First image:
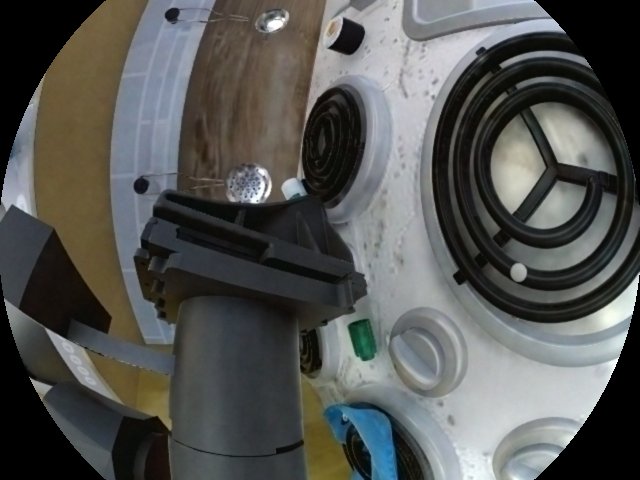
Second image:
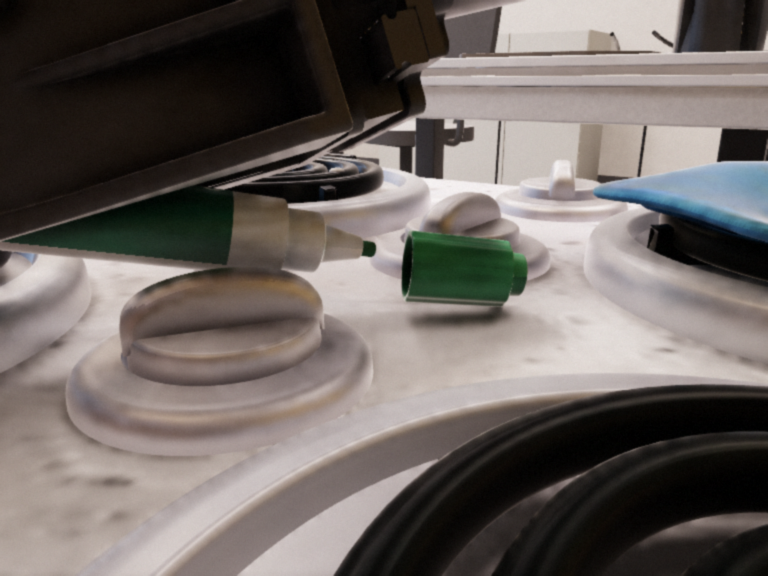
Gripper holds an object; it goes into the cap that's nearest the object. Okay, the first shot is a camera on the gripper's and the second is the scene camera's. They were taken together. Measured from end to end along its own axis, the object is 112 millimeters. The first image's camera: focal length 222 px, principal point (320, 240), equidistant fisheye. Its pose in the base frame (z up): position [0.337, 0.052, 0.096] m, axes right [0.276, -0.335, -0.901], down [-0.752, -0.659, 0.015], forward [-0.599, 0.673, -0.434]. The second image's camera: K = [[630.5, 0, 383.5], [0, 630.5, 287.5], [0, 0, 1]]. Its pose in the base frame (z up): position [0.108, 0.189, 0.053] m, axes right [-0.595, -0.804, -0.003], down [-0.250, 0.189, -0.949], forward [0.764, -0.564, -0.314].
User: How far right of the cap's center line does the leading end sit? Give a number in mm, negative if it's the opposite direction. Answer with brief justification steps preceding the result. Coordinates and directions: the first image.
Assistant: Leading end at (353, 312), cap at (358, 322)
Gap along the axis ≈ 7.8 mm
Pushed straight in, it lands at (356, 323)
Its miss has a component of 2.6 px left
Scale that way ≈ 1.49 px/mm
Offset = 2.6 / 1.49 = 1.7 mm
Answer: -1.7

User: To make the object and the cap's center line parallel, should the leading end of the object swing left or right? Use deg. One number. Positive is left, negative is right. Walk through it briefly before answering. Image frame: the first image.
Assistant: Leading end at (353, 312)
50 mm back along its center line: (322, 248)
If it were straight, that would be at (335, 241)
The difference has a component of 14.6 px left
At about 1.43 px/mm, that's 14.6 / 1.43 = 10.2 mm
Its back end leans asin(10.2 / 50) = 12° that way, so its leading end points right
Answer: 12

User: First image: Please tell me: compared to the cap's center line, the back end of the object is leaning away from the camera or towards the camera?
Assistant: Away

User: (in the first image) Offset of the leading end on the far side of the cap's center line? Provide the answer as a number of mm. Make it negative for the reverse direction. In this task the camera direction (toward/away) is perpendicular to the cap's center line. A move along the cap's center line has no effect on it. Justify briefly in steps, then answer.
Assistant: The first image: leading end at (353, 312), cap at (358, 322)
The second image: leading end at (374, 249), cap at (406, 265)
Let g be the gap along the axis, d the offset away from the first image's camera, and s the offset to the right in the first image
s ≈ -1.8 mm
In the first image it looks 7.2 mm out along the axis: 0.98 g + 0.19 d = 7.2
In the second image it looks -3.1 mm across the axis (down is positive): 0.74 d + 0.67 s = -3.1
Solving: g = 7.8 mm, d = -2.6 mm
Answer: -2.6
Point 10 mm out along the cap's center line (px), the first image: (355, 308)
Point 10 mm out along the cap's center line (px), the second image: (363, 262)
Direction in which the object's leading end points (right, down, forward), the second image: [0.93, 0.09, 0.36]
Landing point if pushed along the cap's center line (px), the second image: (407, 252)
